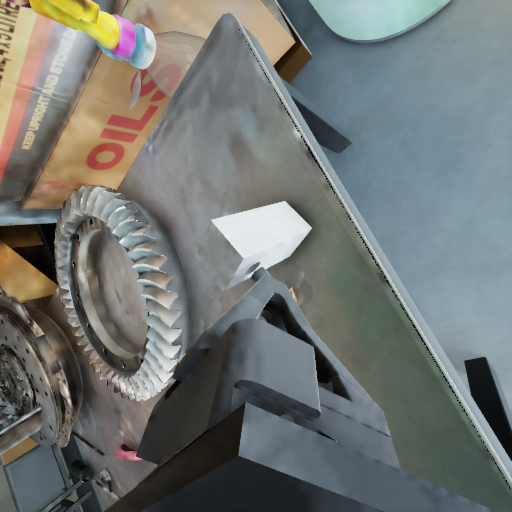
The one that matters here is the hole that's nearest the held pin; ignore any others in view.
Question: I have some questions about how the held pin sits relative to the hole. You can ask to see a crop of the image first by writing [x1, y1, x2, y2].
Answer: [190, 210, 290, 310]
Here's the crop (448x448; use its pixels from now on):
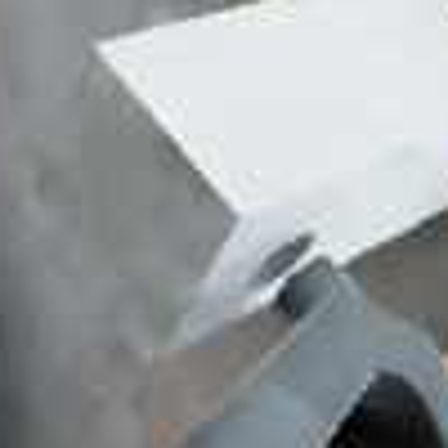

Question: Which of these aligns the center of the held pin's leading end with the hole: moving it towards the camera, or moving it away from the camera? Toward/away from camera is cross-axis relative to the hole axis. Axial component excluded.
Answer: away

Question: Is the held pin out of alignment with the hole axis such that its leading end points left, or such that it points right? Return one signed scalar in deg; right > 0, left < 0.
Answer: -1

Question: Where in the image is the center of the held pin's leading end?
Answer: (299, 278)

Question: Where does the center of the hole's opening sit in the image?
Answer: (281, 261)

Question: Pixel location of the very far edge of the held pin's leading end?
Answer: (305, 285)

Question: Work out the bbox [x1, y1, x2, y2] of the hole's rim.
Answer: [246, 231, 316, 291]

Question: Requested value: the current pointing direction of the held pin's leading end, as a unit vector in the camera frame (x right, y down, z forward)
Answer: [-0.64, -0.71, 0.30]

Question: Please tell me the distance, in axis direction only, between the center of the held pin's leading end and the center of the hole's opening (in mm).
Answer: 6.0 mm

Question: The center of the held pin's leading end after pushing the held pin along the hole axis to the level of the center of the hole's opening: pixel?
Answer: (270, 245)
